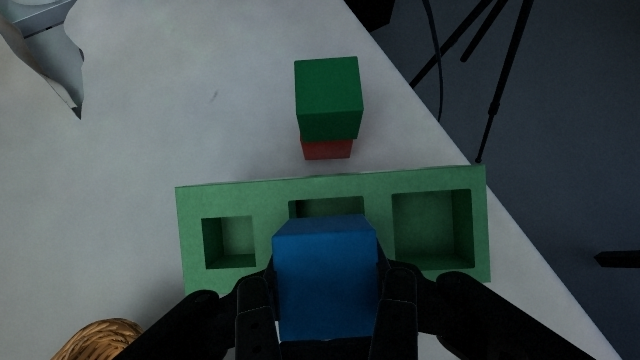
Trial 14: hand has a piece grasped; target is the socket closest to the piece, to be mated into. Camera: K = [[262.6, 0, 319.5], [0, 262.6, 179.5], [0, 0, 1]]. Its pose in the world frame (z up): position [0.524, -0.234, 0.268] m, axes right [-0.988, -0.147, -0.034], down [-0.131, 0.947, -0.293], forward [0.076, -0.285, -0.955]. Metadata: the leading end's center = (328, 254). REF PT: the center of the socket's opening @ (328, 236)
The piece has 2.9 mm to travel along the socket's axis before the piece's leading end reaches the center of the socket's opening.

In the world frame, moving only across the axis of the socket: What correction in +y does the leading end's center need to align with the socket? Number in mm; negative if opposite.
-10.0
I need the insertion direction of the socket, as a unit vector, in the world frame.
[0.02, -0.34, -0.94]
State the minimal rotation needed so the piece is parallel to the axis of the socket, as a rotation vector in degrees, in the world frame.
[-2, 1, 0]
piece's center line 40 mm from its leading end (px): (327, 278)
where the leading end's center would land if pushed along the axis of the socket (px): (328, 253)
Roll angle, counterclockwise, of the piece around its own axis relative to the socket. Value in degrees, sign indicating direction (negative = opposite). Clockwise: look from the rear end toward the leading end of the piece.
0
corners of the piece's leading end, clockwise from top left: (287, 218), (363, 213), (369, 290), (294, 295)
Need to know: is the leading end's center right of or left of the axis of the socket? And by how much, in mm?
right, 1.3 mm
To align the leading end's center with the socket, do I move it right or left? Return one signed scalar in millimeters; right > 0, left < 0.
-1.3
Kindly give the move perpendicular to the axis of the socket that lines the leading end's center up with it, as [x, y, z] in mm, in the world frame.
[1.6, -10.0, 3.6]
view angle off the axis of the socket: 15°
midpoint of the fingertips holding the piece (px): (327, 252)
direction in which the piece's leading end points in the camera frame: [0.04, -0.02, 1.00]
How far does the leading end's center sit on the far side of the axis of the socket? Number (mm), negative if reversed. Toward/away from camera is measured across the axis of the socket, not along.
10.7
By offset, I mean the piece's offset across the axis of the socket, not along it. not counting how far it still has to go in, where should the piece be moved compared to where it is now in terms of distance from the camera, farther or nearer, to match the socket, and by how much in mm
nearer, 10.7 mm
